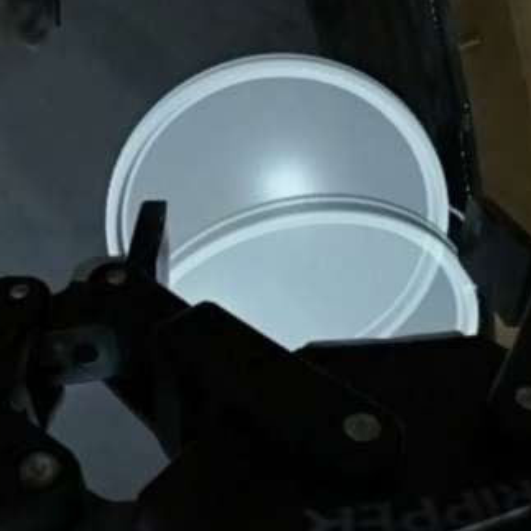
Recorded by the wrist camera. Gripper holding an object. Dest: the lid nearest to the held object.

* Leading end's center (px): (305, 351)
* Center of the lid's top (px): (281, 238)
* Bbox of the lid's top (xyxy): [104, 59, 449, 379]
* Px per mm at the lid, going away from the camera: 2.7
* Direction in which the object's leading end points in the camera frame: [-0.02, -0.40, 0.92]
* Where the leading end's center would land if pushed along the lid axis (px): (300, 327)
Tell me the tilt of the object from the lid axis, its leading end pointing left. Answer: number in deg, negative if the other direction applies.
1
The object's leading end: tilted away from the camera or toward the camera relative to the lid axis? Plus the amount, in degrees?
10° toward
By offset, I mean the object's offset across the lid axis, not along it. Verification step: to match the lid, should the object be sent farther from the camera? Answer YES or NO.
NO
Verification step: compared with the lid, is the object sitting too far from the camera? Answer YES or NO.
YES
